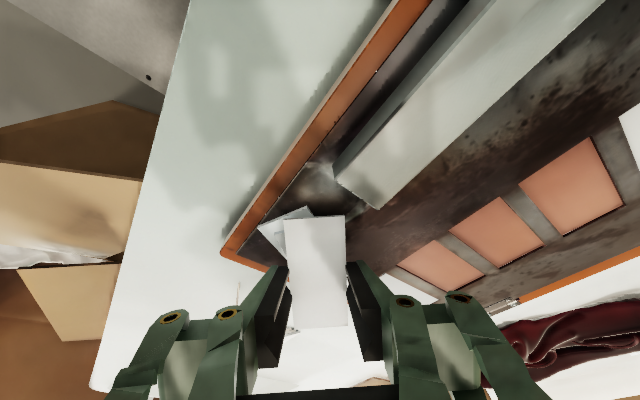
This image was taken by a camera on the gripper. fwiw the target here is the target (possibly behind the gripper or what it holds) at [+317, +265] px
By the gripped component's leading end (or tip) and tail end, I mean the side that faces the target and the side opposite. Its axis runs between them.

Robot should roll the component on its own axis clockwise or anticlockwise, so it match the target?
anticlockwise
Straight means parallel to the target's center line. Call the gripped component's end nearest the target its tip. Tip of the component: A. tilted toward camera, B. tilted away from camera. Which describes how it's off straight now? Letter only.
B
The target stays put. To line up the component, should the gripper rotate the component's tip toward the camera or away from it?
Rotate the tip 23° toward the camera.
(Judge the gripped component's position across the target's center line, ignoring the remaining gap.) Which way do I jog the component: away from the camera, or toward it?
away
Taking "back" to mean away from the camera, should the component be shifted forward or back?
back
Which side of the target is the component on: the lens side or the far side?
the lens side
